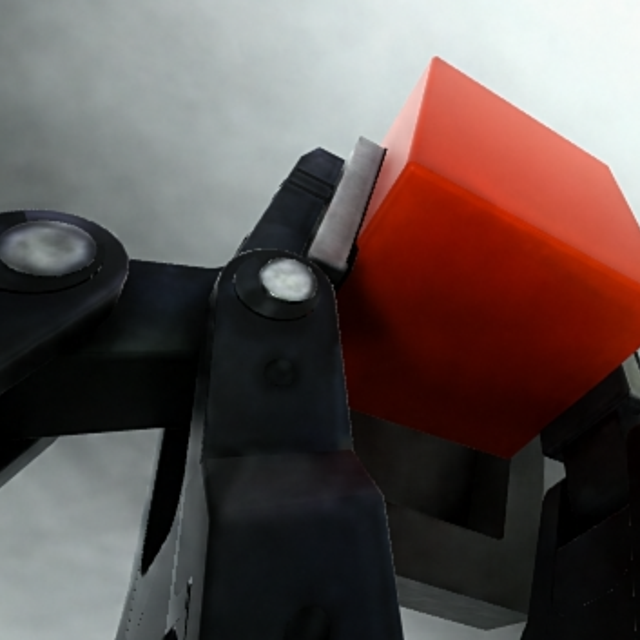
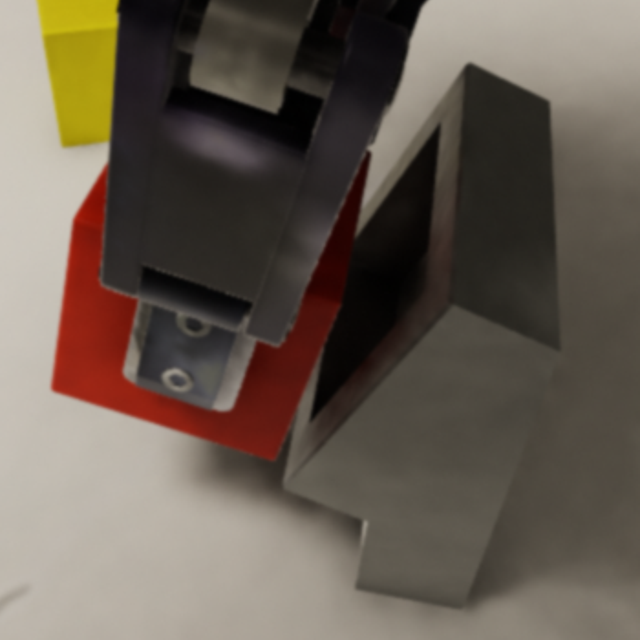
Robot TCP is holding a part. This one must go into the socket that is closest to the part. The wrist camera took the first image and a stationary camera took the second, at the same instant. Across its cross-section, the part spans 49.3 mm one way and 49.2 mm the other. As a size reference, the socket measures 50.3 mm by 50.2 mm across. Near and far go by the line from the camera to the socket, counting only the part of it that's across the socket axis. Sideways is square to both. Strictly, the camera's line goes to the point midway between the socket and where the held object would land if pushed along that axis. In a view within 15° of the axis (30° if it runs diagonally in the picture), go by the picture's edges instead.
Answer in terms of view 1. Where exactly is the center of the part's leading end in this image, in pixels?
[413, 326]
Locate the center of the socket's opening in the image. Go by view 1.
[422, 381]
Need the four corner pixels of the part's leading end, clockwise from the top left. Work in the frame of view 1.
[336, 217], [497, 292], [509, 462], [265, 385]
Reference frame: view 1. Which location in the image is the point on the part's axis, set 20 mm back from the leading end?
[459, 268]
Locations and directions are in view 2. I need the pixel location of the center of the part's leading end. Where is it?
[325, 304]
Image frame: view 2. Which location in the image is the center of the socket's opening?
[375, 271]
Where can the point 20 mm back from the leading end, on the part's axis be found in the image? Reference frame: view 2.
[235, 275]
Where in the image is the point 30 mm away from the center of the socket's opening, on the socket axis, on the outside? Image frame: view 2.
[248, 215]
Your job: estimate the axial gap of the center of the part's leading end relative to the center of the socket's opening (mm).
7.4
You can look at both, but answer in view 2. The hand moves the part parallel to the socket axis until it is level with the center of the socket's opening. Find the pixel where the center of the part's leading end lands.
[356, 317]
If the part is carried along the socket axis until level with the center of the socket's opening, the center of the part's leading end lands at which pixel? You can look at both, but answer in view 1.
[399, 341]
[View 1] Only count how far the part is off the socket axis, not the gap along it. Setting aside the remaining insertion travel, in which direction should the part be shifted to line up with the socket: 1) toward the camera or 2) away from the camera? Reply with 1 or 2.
1
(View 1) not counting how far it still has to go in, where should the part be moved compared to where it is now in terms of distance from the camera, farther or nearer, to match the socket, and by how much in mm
nearer, 3.1 mm
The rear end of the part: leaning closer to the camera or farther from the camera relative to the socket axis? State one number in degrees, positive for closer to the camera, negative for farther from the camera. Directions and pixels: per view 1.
-10
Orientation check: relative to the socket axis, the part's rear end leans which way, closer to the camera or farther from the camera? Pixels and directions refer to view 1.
farther
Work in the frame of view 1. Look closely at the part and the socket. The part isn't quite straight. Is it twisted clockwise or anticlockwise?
anticlockwise
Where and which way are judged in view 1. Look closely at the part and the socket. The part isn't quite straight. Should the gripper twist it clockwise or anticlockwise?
clockwise
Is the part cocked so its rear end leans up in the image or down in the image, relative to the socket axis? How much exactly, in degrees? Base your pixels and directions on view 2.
6 degrees down
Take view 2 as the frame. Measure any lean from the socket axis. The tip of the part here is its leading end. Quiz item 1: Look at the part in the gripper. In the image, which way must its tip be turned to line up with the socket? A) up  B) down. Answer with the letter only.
B
